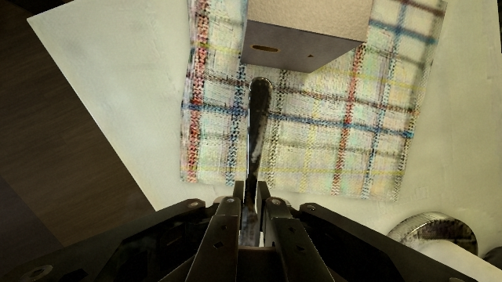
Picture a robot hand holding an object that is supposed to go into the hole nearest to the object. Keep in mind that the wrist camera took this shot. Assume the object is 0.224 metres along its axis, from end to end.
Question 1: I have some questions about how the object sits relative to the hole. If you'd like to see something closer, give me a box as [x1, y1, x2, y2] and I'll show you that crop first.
[180, 10, 330, 160]
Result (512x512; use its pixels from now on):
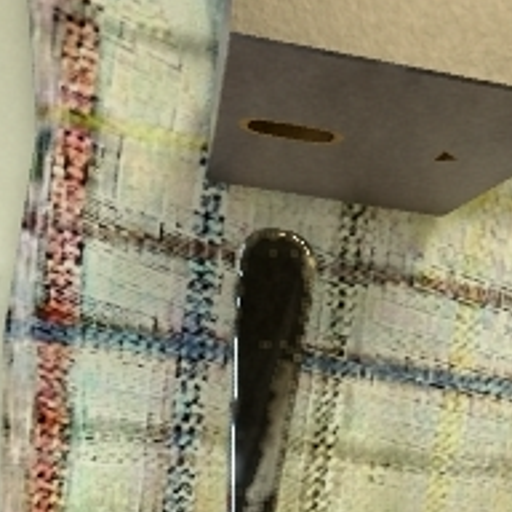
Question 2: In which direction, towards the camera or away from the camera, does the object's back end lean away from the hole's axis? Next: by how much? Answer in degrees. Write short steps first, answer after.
If it were straight, the object would be seen about 74° from end-on
It's seen about 73° from end-on
Its back end leans 74 - 73 = 1° towards the camera, so its leading end points away from the camera
Answer: 1° towards
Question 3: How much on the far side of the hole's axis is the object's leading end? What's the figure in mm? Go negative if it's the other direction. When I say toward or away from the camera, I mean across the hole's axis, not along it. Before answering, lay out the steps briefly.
Leading end at [280, 229], hole at [291, 131]
Gap along the axis ≈ 22.3 mm
Pushed straight in, it lands at [290, 126]
Its miss has a component of 5.7 px towards the camera
Scale that way ≈ 2.15 px/mm
Offset = 5.7 / 2.15 = 2.7 mm
Answer: -2.7
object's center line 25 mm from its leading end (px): [268, 339]
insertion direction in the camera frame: [0.09, -0.99, -0.14]
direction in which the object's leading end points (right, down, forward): [0.10, -0.99, -0.12]
